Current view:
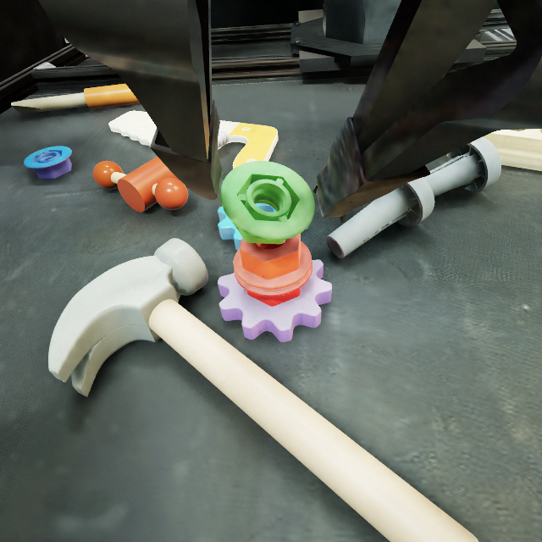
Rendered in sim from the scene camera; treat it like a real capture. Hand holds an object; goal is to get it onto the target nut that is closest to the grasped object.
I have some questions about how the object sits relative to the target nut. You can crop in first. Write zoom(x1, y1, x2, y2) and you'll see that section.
zoom(200, 130, 340, 270)
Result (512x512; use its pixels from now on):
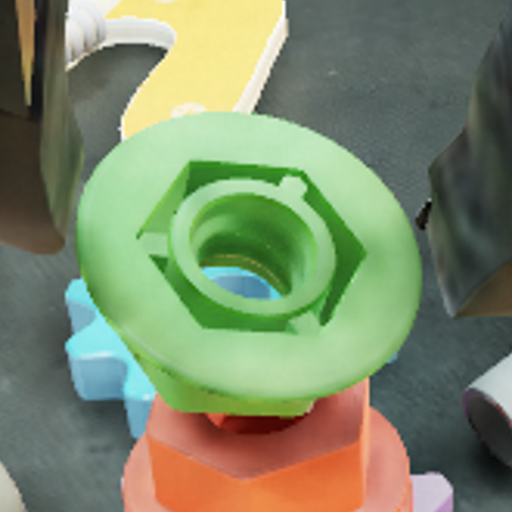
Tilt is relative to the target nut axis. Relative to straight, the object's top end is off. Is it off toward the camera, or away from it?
toward
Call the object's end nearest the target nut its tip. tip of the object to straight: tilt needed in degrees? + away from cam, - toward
-20°
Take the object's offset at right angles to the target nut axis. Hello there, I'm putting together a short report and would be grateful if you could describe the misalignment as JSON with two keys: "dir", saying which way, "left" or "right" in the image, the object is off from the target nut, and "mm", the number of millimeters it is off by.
{"dir": "left", "mm": 2.4}
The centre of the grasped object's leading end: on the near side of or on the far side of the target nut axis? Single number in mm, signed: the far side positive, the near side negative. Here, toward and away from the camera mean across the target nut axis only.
-1.9
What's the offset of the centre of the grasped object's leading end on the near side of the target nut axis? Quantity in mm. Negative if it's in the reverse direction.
1.9
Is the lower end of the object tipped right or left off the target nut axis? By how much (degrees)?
15 deg left
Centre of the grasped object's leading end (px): (230, 317)
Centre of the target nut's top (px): (259, 395)
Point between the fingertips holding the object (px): (245, 267)
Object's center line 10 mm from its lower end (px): (249, 259)
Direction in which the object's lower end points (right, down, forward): [-0.21, 0.44, 0.87]
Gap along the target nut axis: 12.6 mm
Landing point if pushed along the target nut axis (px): (239, 408)
